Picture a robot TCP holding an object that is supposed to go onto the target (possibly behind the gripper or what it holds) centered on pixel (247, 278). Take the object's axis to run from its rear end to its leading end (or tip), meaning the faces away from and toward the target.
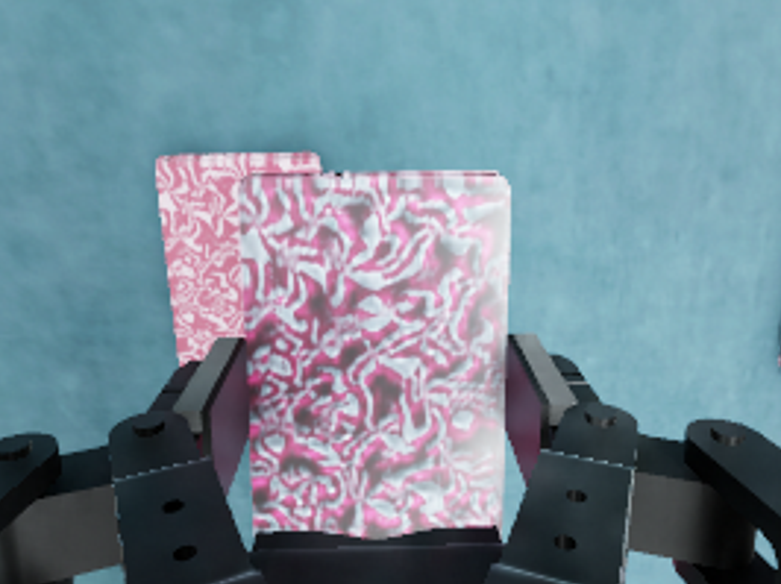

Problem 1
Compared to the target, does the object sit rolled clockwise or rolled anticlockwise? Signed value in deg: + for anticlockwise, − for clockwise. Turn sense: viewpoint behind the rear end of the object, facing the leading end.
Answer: 0
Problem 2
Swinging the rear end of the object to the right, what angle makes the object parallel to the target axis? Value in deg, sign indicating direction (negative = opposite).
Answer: 2
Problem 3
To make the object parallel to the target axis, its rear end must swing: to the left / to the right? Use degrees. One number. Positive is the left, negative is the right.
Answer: -2
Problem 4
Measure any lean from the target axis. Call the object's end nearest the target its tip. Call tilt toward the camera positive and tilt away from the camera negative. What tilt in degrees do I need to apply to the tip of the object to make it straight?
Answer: +7°
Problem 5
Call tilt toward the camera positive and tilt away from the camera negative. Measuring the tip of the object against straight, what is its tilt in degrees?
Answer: -7°
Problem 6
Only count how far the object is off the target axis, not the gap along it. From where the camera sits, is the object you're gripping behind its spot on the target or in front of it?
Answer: In front
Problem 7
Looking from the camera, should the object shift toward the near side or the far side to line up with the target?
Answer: Far side
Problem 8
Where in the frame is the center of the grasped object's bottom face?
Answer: (376, 368)
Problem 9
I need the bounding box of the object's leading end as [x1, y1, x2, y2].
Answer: [238, 170, 505, 550]
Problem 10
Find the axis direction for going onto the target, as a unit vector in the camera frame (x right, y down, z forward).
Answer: [-0.03, -0.29, 0.96]
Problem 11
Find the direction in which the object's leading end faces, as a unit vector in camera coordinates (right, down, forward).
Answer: [-0.04, -0.17, 0.99]
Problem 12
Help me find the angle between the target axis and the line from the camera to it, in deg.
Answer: 24
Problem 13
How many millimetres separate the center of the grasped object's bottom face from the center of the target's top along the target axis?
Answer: Unclear from this far: probably 75 to 102 mm. A closer look would help.
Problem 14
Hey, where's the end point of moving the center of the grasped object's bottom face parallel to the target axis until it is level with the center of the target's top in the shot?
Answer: (378, 236)
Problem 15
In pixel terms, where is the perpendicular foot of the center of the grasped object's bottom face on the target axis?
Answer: (166, 433)
